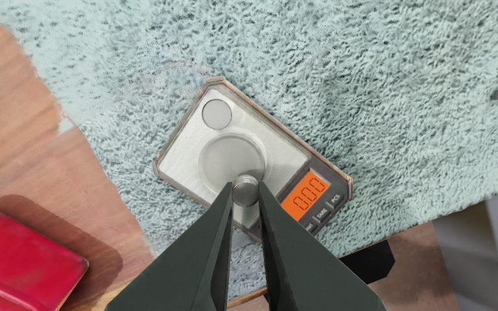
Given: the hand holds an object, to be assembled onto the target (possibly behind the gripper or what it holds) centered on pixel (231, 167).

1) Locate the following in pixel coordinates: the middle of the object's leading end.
(245, 186)

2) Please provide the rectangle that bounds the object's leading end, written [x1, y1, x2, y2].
[232, 174, 258, 198]

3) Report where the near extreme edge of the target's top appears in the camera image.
(236, 133)

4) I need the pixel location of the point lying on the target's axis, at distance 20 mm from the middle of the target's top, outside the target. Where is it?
(228, 176)

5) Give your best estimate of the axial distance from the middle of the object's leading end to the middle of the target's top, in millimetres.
8.9

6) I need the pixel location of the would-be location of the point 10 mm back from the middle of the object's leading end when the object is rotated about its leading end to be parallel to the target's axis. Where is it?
(245, 193)

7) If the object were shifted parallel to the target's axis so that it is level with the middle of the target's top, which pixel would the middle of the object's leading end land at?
(245, 181)

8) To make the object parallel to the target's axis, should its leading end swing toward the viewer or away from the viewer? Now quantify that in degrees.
3.5° away

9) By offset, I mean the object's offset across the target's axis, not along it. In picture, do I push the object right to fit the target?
No

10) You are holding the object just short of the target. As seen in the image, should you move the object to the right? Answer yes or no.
No

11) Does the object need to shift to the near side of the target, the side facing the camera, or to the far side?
near

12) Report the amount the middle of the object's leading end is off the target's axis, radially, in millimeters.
14.3

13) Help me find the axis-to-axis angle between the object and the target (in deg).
3.5
